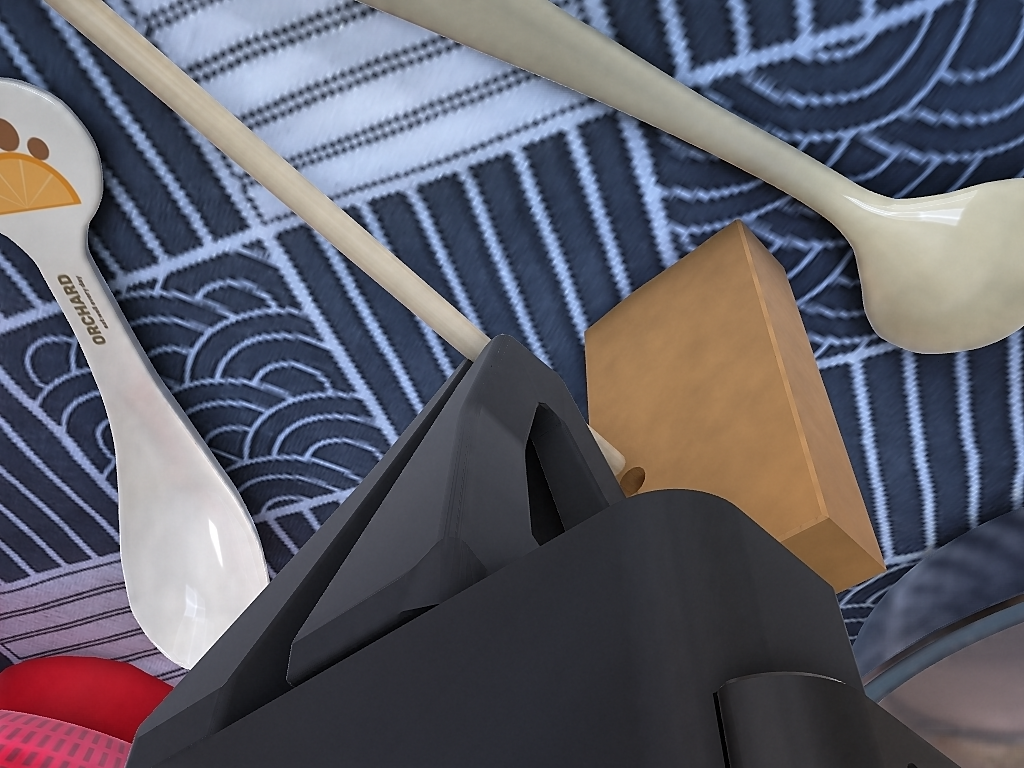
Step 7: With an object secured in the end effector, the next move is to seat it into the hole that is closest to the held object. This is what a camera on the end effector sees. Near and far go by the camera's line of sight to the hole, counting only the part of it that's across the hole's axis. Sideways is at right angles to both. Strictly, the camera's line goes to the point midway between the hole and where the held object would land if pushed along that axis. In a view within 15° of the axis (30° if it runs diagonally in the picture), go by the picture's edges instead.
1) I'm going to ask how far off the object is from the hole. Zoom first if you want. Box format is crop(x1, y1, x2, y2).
crop(580, 430, 680, 530)
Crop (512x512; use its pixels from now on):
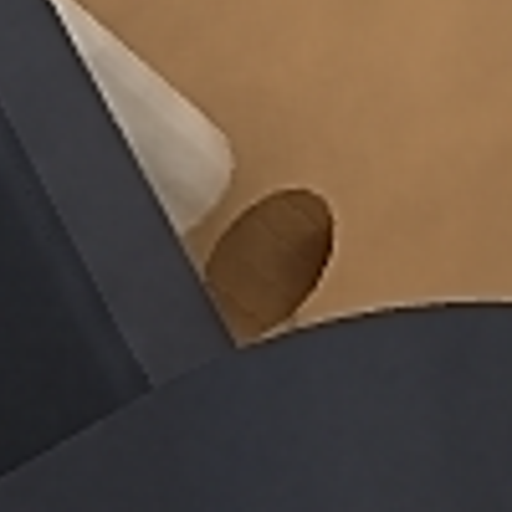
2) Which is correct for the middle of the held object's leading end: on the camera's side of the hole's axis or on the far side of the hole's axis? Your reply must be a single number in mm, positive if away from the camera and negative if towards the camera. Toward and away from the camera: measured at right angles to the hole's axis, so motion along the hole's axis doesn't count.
0.1
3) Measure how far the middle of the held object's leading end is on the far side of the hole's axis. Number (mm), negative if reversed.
0.1
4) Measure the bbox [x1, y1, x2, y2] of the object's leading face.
[143, 140, 243, 247]
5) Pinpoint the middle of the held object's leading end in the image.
[193, 193]
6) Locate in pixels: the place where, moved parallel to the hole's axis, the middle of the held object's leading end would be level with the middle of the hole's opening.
[269, 255]
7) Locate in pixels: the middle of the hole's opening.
[265, 264]
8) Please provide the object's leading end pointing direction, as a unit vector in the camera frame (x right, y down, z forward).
[0.69, 0.59, 0.42]
